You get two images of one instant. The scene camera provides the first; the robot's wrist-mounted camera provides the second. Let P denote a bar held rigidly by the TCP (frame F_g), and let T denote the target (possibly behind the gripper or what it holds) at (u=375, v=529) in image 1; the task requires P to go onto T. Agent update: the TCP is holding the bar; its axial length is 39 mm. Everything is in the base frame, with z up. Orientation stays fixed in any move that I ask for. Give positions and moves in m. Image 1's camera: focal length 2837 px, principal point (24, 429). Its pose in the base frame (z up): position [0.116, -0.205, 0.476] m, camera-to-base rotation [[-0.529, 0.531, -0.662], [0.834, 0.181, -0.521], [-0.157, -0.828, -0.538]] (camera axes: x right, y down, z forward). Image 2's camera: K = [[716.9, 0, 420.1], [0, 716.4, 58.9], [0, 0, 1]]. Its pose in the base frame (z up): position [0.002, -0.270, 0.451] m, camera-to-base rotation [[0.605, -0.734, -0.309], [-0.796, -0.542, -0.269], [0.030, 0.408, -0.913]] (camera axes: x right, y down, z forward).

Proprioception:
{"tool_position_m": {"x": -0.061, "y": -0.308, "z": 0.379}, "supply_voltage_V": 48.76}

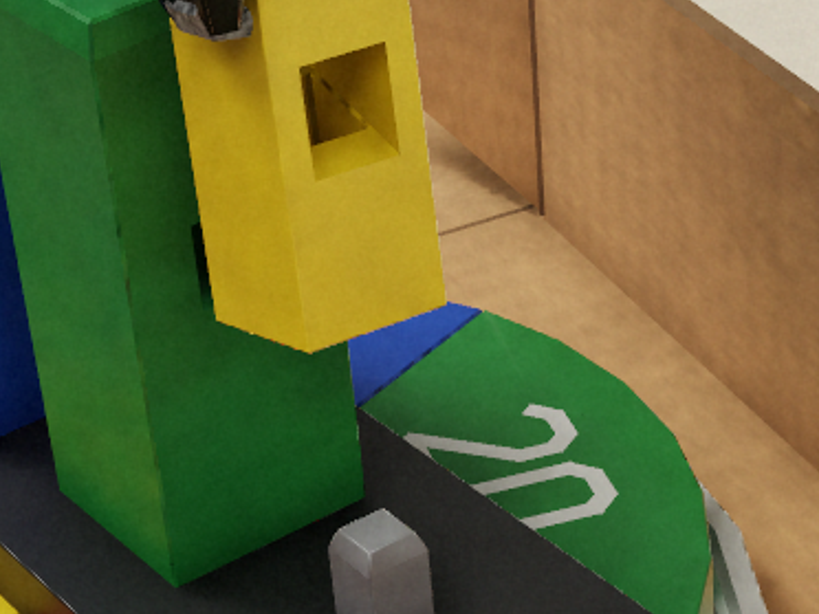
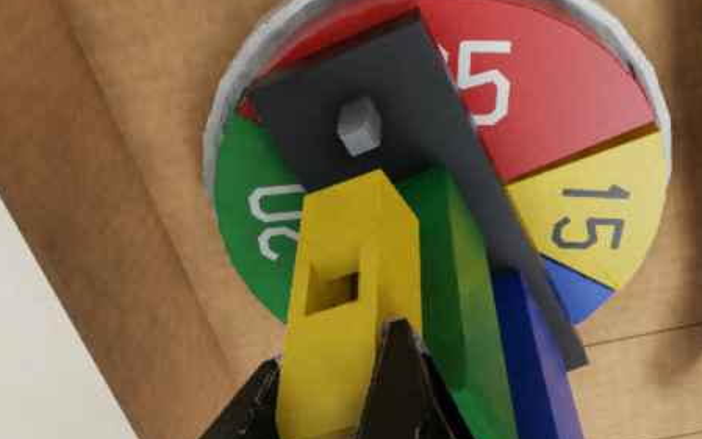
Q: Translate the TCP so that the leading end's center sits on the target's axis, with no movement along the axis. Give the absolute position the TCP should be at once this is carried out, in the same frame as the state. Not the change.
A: {"x": -0.063, "y": -0.307, "z": 0.379}

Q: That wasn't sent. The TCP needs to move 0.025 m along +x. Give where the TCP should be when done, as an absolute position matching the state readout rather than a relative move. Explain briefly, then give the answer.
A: Now at {"x": -0.061, "y": -0.308, "z": 0.379}
Move by {"x": 0.025, "y": 0.000, "z": 0.000}
x: -0.061 + 0.025 = -0.036
y: -0.308 + 0.000 = -0.308
z: 0.379 + 0.000 = 0.379
Answer: {"x": -0.036, "y": -0.308, "z": 0.379}
